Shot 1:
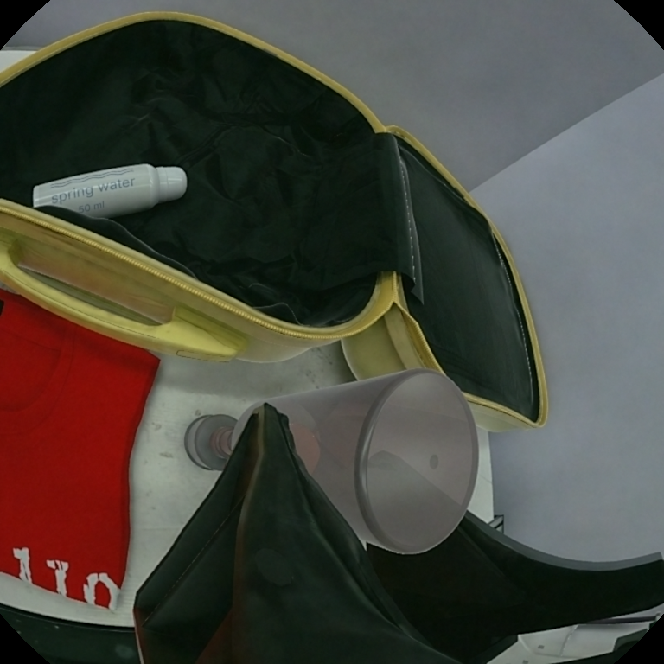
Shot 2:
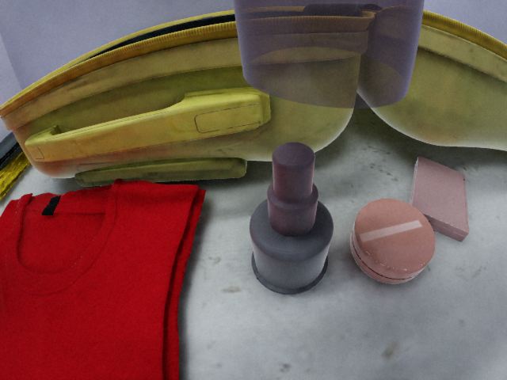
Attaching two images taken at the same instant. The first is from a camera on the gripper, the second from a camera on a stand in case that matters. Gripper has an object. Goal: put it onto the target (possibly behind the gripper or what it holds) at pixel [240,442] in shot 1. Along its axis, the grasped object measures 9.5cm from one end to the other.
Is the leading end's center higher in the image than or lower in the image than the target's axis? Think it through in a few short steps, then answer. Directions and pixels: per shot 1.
Leading end at (278, 445), target at (240, 442)
Gap along the axis ≈ 31.2 mm
Pushed straight on, it lands at (256, 445)
Its miss has a component of 3.2 px down in the image
Scale that way ≈ 1.66 px/mm
Offset = 3.2 / 1.66 = 1.9 mm
=> Lower

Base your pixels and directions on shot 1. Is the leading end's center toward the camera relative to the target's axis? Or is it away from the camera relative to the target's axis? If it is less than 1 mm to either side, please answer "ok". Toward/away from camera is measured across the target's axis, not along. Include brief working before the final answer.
Shot 1: leading end at (278, 445), target at (240, 442)
Shot 2: leading end at (326, 68), target at (293, 152)
Let g be the gap along the axis, d the offset away from shot 1's camera, and s the offset downward in shot 1
s ≈ 1.9 mm
In shot 1 it looks 19.2 mm out along the axis: 0.31 g + 0.95 d - 0.02 s = 19.2
In shot 2 it looks 26.0 mm out along the axis: 0.81 g + 0.18 d - 0.56 s = 26.0
Solving: g = 31.2 mm, d = 10.1 mm
=> Away

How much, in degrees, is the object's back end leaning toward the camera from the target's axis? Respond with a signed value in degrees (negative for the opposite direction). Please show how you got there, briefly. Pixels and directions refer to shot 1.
If it were straight, the object would be seen about 25° from end-on
It's seen about 24° from end-on
Its back end leans 25 - 24 = 1° toward the camera, so its leading end points away from the camera
=> +1

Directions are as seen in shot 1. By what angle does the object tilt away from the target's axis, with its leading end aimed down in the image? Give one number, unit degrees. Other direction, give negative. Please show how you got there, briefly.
Leading end at (278, 445)
50 mm back along its center line: (334, 454)
If it were straight, that would be at (336, 443)
The difference has a component of 10.2 px down in the image
At about 2.66 px/mm, that's 10.2 / 2.66 = 3.8 mm
Its back end leans asin(3.8 / 50) = 4° that way, so its leading end points up in the image
=> -4
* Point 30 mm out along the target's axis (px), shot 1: (259, 442)
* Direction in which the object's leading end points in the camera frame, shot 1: [-0.56, 0.26, 0.79]
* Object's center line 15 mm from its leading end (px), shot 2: (327, 20)
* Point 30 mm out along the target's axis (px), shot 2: (292, 72)
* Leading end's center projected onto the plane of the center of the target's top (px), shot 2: (321, 151)

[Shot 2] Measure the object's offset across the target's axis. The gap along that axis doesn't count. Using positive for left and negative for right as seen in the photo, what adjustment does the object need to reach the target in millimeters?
+10.1 mm
